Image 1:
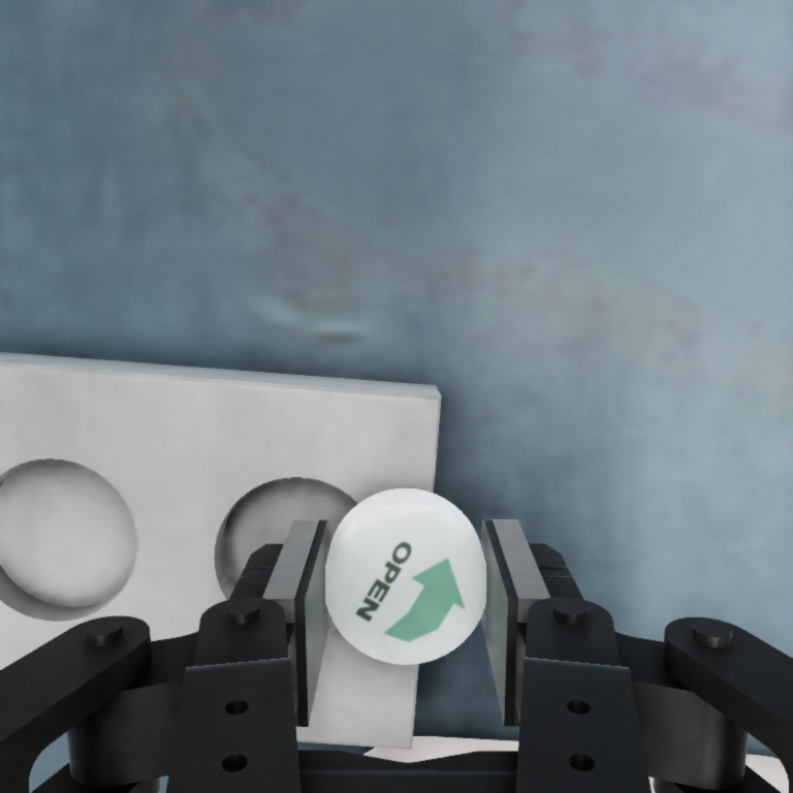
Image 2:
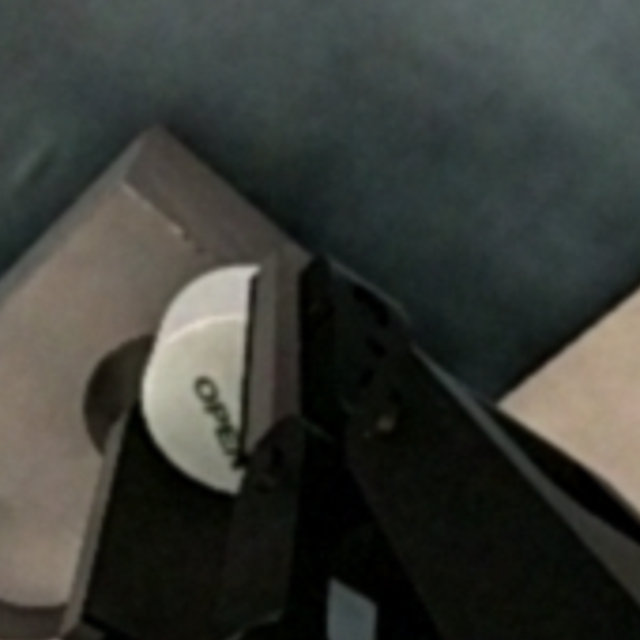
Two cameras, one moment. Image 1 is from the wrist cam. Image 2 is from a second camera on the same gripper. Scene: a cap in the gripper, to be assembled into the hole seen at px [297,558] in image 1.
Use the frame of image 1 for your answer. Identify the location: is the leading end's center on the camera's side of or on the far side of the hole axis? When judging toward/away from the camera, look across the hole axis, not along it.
Camera's side

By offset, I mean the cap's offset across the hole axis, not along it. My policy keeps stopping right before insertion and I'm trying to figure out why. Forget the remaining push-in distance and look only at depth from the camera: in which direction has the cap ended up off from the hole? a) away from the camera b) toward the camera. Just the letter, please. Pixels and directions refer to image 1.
b

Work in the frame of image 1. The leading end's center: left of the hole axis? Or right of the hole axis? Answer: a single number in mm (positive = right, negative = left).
22.6

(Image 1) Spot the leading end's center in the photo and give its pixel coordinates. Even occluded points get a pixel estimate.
(405, 564)

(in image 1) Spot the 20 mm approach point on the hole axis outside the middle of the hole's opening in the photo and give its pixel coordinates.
(284, 592)

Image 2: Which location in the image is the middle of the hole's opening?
(182, 418)

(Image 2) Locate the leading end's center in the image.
(256, 351)

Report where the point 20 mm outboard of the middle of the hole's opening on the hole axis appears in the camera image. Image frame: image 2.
(157, 511)

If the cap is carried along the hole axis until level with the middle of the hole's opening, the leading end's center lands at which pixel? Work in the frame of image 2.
(260, 333)

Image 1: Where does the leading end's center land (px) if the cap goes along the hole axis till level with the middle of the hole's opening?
(405, 557)
